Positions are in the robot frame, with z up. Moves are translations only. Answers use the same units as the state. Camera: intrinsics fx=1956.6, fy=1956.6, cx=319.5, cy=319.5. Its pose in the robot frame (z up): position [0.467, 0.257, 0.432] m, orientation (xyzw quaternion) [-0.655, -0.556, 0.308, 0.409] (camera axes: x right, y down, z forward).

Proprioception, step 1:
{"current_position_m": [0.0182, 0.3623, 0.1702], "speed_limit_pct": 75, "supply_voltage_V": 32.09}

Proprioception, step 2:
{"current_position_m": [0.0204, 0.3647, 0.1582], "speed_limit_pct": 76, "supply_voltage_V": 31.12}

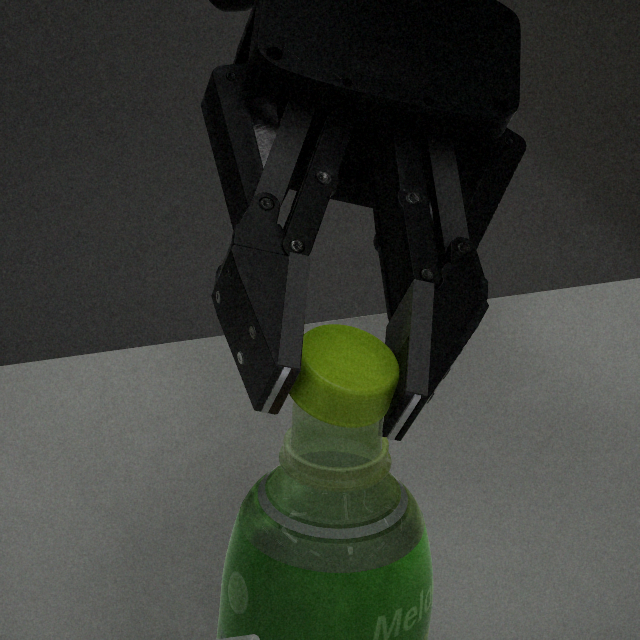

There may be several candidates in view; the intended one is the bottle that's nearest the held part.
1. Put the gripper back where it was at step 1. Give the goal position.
[0.0182, 0.3623, 0.1702]
